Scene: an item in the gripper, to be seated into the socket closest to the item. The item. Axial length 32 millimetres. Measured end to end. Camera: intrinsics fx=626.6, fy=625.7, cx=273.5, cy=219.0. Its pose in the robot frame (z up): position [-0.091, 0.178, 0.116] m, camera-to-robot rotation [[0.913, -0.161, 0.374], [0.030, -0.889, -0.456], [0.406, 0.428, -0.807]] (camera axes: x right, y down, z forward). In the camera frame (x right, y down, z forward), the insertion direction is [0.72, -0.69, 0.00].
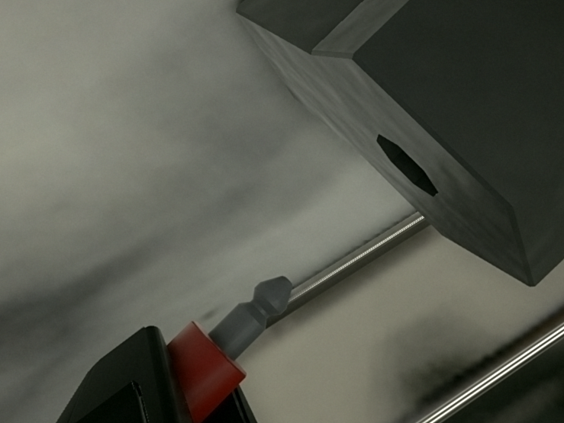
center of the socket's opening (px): (406, 165)
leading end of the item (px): (288, 279)
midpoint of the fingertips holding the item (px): (114, 408)
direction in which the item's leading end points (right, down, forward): [0.71, -0.69, 0.14]
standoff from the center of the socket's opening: 25.6 mm
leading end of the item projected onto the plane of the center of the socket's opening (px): (403, 169)
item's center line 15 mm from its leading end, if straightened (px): (221, 344)
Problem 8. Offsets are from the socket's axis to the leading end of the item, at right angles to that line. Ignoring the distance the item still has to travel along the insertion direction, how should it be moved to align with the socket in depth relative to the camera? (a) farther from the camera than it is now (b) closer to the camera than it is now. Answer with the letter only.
b
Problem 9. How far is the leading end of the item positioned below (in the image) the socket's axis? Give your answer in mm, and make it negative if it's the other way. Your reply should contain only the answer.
0.1
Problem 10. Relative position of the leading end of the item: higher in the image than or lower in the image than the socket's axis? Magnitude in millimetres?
0.1 mm lower
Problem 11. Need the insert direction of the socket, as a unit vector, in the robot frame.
[0.77, 0.64, 0.00]
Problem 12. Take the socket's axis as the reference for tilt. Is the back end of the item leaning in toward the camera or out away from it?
toward
